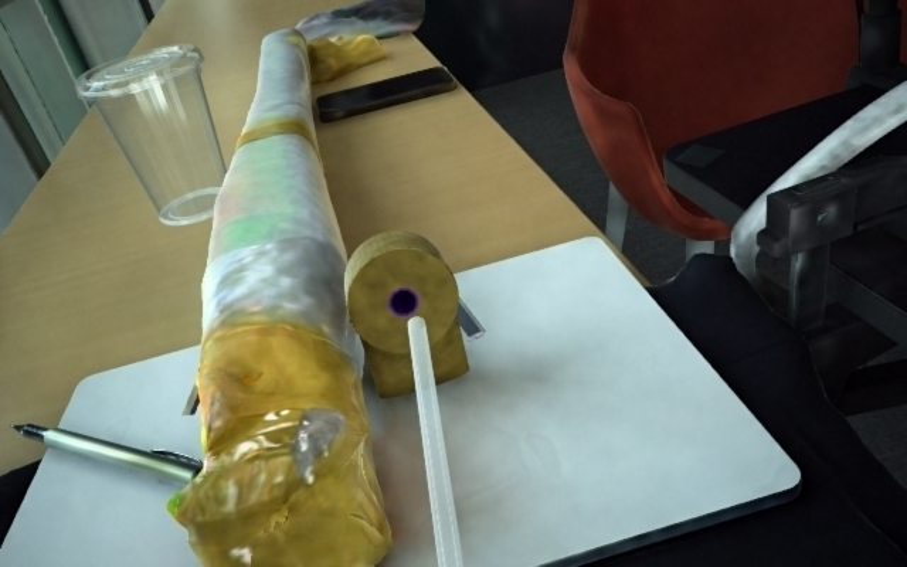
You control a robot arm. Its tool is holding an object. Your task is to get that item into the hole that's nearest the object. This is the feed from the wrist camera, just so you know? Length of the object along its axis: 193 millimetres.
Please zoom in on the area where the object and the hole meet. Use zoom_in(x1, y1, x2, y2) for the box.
zoom_in(330, 220, 510, 400)
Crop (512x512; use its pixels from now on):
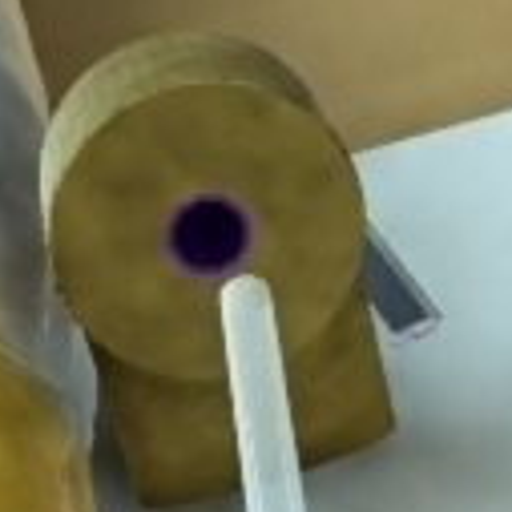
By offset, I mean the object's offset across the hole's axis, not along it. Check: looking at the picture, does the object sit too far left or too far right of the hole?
Too far right
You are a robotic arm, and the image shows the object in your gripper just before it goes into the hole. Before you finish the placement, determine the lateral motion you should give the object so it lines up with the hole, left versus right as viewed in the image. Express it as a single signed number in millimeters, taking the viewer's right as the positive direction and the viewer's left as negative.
-1.7 mm
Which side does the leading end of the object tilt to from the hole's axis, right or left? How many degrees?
7 deg right
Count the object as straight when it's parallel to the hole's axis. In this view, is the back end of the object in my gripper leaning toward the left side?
Yes
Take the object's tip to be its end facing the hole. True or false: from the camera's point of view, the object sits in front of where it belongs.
True
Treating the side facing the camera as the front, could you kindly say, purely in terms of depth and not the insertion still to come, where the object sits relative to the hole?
In front of it
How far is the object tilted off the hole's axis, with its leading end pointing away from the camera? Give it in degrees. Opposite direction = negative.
-17
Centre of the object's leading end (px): (245, 294)
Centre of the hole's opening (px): (209, 234)
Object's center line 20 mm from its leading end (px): (262, 410)
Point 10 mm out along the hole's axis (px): (218, 260)
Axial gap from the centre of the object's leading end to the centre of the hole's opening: 33.0 mm
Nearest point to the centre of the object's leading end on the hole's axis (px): (241, 328)
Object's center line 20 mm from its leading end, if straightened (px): (269, 361)
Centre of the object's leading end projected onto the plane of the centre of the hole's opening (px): (212, 205)
